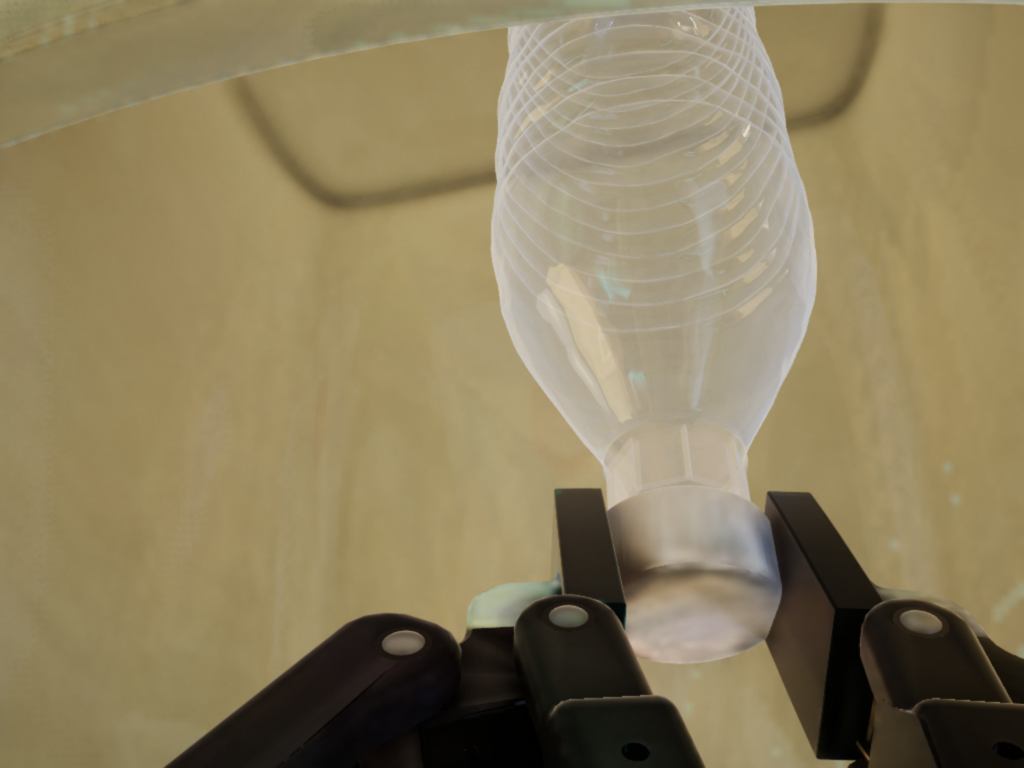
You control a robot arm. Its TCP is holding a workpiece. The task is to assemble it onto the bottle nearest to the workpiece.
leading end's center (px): (679, 538)
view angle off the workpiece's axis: 55°
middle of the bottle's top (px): (680, 519)
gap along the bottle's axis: 6.7 mm

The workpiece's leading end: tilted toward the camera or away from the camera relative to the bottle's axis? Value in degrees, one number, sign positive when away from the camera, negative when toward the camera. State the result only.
0
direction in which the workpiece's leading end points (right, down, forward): [0.01, -0.73, 0.69]
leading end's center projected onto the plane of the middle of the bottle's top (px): (675, 503)

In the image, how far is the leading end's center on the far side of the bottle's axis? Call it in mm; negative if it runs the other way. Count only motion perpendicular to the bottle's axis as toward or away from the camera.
-4.4

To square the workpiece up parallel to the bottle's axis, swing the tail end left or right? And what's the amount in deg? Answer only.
left, 1°
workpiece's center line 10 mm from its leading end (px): (685, 594)
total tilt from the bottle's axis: 1°
